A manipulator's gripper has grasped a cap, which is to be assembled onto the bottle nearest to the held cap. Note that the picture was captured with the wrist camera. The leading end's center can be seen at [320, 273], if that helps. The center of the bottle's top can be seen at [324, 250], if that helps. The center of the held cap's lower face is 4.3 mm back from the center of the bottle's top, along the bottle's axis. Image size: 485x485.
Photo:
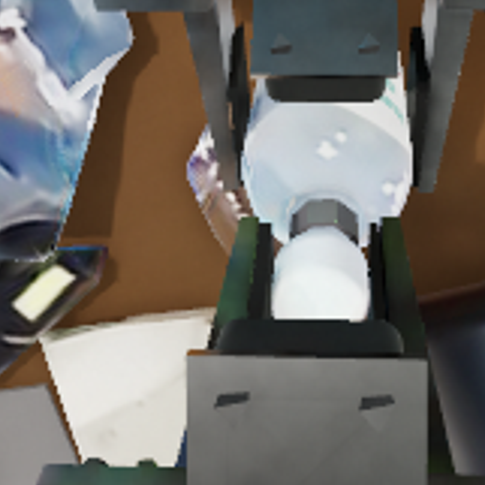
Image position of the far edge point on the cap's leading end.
[319, 313]

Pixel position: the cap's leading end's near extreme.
[321, 231]

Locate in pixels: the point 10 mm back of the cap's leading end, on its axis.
[319, 297]

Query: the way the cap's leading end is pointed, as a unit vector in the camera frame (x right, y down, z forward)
[0.07, -0.35, 0.94]

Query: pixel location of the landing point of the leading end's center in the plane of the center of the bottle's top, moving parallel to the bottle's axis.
[320, 260]

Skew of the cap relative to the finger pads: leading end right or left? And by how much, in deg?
0°

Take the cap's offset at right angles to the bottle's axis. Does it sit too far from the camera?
Yes.

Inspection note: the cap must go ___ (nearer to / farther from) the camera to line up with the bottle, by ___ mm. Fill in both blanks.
Nearer to, 3.0 mm
